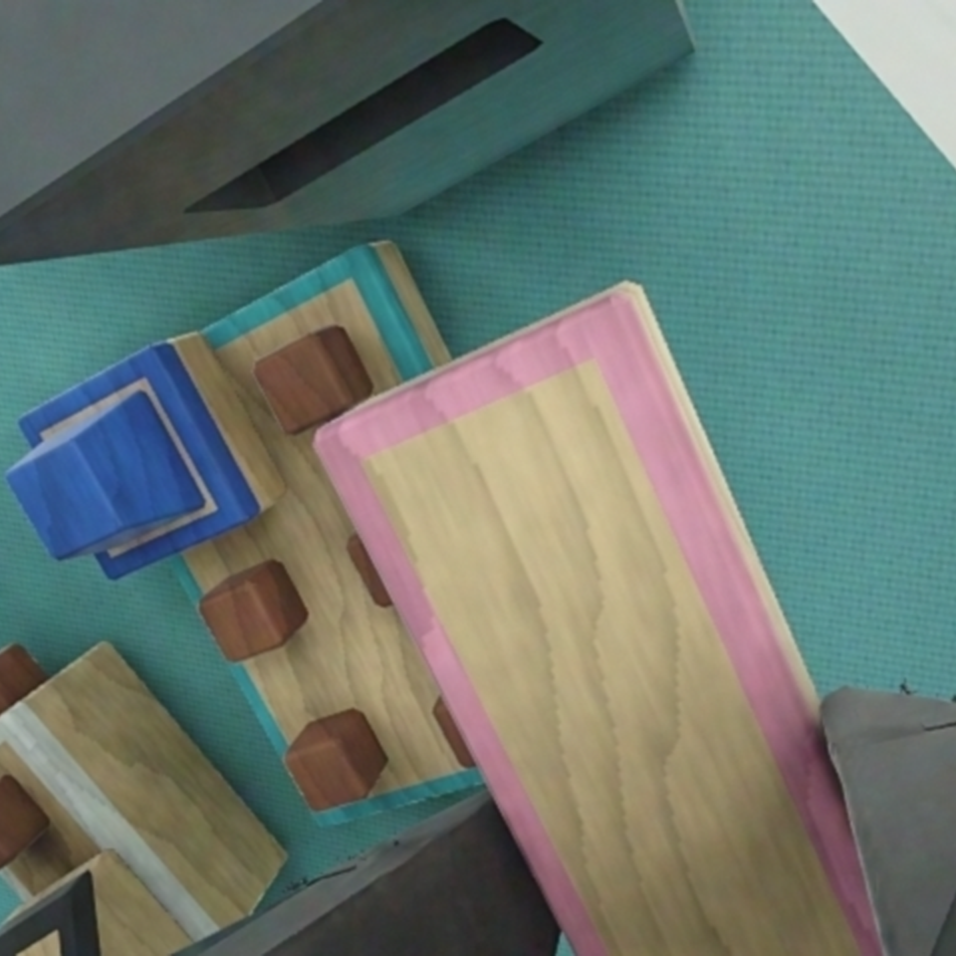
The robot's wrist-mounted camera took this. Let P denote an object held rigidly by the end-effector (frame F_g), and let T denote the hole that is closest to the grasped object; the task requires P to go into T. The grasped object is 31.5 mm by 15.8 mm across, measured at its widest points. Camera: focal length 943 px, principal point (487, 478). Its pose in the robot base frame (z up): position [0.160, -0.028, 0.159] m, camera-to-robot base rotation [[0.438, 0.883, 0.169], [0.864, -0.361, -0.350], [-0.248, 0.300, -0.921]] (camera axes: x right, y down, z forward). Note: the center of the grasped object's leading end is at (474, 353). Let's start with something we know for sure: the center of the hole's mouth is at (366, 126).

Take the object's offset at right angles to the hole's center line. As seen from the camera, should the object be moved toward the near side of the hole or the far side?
far
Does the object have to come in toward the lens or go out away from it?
out
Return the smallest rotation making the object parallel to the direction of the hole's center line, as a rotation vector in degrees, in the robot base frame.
[0, 0, 1]
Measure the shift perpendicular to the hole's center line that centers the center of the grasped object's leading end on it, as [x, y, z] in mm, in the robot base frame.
[0.0, -1.1, -3.9]
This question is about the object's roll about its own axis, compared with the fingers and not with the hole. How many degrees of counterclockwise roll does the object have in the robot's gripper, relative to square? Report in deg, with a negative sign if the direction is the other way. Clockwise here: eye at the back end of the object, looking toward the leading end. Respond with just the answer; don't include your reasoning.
-1
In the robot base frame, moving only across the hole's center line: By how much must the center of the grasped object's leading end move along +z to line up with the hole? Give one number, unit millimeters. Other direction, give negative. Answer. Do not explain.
-3.9
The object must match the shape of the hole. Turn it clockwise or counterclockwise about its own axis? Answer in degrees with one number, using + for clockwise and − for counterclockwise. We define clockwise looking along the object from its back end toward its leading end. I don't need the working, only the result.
-1
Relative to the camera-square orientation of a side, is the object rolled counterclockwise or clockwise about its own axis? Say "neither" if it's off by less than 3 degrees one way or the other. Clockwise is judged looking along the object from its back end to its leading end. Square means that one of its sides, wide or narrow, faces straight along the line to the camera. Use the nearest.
Counterclockwise
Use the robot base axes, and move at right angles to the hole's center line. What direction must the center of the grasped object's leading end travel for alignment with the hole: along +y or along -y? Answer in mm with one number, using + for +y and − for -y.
-1.1
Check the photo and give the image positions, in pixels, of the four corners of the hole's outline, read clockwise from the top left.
(176, 214), (501, 14), (546, 43), (269, 207)
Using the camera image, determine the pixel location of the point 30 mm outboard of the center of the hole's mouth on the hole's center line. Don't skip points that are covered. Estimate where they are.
(505, 413)
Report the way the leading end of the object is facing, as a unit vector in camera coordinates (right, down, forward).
[-0.43, -0.89, -0.17]
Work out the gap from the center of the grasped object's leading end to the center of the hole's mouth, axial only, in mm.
23.2 mm
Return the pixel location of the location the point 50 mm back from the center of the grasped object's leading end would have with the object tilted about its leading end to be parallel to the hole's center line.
(688, 795)
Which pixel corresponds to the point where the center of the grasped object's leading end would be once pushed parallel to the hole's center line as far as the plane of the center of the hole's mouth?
(360, 118)
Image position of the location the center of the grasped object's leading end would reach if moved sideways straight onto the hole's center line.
(475, 351)
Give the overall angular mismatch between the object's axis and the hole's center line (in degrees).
1 degree
